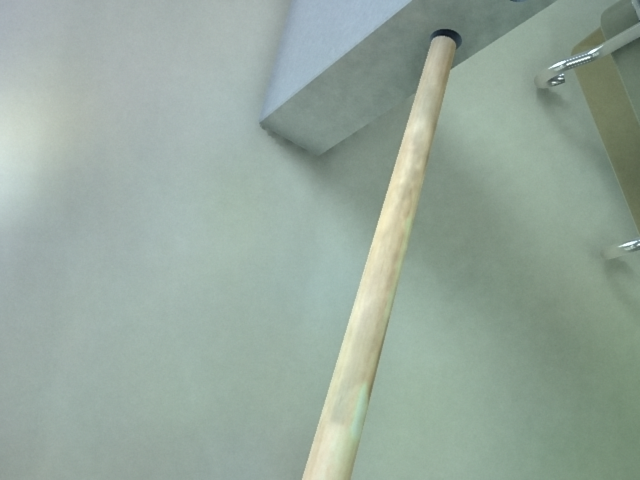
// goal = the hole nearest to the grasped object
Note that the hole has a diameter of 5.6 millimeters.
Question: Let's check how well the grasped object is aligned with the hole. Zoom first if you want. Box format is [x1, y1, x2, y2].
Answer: [350, 0, 570, 220]
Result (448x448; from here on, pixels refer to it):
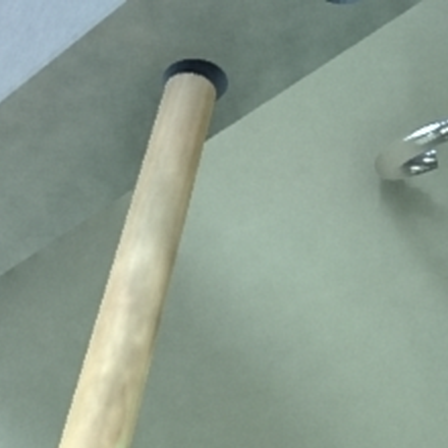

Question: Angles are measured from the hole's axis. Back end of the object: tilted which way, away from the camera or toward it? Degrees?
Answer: Away from the camera, 9°

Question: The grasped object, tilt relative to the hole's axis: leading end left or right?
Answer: Right

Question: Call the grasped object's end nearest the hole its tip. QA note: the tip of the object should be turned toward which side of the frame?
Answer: Left

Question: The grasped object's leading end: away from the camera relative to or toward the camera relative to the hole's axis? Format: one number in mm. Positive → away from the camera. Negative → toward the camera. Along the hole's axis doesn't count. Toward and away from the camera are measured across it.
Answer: -2.2

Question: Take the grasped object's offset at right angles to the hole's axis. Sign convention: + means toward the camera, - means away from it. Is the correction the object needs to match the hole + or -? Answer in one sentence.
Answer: The correction is -.

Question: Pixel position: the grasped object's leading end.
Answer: (191, 87)

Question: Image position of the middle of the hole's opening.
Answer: (194, 82)

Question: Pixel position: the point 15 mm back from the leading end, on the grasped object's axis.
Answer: (150, 243)

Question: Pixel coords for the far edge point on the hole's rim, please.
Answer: (191, 105)

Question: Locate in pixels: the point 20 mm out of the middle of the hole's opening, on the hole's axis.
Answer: (167, 272)

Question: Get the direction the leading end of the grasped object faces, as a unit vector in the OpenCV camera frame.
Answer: [0.27, -0.92, 0.30]

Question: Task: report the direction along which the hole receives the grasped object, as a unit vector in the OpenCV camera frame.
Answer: [0.18, -0.88, 0.45]

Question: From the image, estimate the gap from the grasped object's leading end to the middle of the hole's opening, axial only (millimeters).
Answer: 2.6 mm

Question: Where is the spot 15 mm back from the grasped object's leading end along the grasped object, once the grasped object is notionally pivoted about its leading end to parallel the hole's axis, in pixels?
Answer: (171, 230)

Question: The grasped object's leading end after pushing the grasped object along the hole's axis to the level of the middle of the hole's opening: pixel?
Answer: (195, 63)
